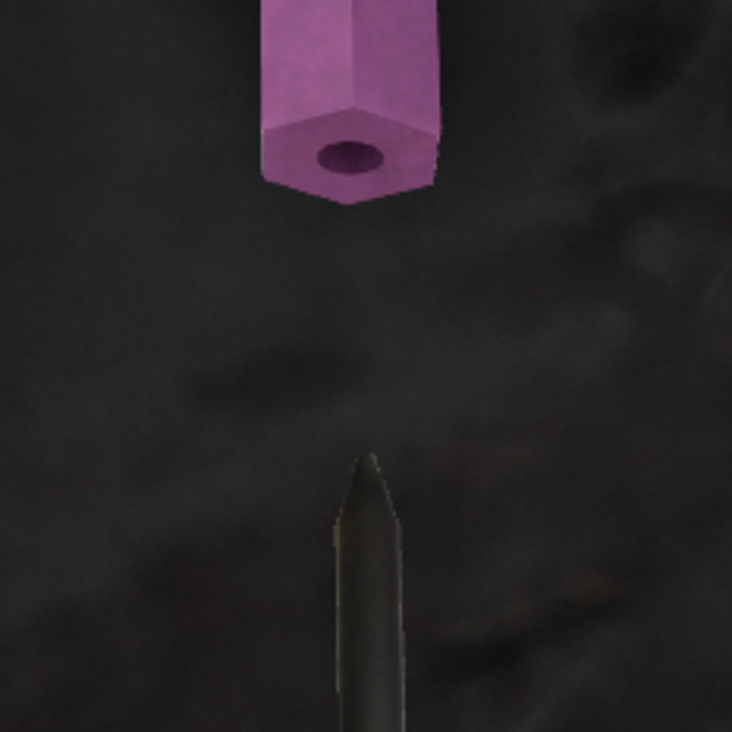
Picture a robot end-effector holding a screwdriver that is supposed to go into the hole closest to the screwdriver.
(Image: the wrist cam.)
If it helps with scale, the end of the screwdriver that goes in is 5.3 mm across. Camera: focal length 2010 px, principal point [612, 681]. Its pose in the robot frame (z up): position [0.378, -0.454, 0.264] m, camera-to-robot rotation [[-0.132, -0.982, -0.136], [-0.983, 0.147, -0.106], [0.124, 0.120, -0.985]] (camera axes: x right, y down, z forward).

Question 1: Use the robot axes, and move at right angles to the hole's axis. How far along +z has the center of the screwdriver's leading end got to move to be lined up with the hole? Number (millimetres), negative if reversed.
-7.5
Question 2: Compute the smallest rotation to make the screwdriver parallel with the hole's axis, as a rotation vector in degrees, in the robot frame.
[-1, -11, 0]
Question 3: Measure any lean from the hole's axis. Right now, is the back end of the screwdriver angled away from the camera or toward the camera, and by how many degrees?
Toward the camera, 10.6 degrees
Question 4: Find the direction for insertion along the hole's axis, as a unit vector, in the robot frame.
[0.93, -0.12, -0.36]
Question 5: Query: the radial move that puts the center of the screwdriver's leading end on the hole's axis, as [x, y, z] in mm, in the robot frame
[-2.8, 1.1, -7.5]
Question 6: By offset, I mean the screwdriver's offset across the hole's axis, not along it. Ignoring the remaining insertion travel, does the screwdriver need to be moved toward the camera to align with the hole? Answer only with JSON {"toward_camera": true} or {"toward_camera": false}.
{"toward_camera": false}
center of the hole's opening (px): [350, 158]
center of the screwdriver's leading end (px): [366, 455]
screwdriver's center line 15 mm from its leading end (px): [369, 613]
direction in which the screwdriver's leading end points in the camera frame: [-0.07, -0.91, 0.42]
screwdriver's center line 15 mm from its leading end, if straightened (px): [369, 625]
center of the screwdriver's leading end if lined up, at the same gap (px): [357, 488]
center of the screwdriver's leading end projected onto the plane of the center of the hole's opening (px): [358, 113]
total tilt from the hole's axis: 10.7°
